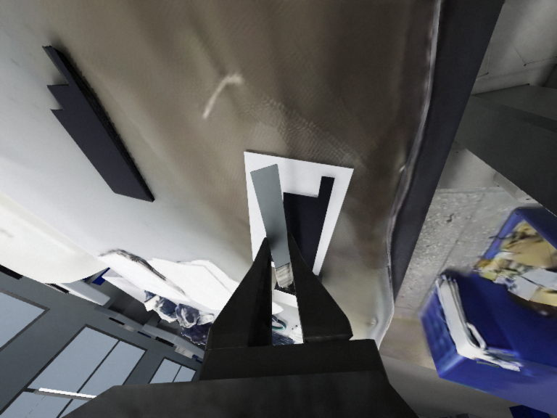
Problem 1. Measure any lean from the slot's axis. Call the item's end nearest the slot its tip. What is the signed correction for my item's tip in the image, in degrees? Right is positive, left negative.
-7°
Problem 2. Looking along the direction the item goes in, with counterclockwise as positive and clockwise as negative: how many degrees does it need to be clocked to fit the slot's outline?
-40°
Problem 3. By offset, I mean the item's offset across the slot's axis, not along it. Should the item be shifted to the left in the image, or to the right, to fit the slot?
It should be shifted to the right.
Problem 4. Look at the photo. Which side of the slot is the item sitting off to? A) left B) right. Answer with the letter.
A
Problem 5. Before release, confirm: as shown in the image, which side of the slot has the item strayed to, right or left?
Left
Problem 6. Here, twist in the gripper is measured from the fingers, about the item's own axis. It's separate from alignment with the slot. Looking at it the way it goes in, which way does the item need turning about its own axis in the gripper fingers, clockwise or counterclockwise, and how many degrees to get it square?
21° clockwise
